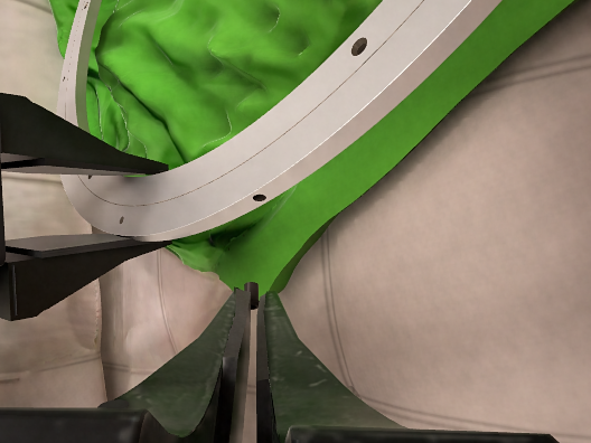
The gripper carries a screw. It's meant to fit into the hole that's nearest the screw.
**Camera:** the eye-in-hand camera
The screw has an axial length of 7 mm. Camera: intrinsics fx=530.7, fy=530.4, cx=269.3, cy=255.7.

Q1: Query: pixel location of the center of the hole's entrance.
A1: x=259, y=197

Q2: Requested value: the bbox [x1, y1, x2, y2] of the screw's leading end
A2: [244, 281, 258, 288]

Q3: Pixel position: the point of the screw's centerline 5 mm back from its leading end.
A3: x=251, y=300

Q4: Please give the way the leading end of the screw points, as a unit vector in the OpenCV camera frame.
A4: [-0.03, -0.87, 0.49]

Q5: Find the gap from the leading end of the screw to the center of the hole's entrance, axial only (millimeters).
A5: 32.8 mm

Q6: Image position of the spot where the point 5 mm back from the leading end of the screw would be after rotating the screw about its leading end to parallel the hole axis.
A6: x=251, y=301

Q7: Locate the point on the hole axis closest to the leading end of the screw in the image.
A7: x=262, y=290

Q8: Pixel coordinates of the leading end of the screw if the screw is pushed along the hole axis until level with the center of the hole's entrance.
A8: x=249, y=190

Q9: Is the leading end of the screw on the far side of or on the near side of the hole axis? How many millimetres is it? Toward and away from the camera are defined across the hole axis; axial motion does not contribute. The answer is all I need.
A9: Near side, 4.5 mm

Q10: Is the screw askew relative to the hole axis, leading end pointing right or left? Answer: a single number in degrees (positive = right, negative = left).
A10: 0
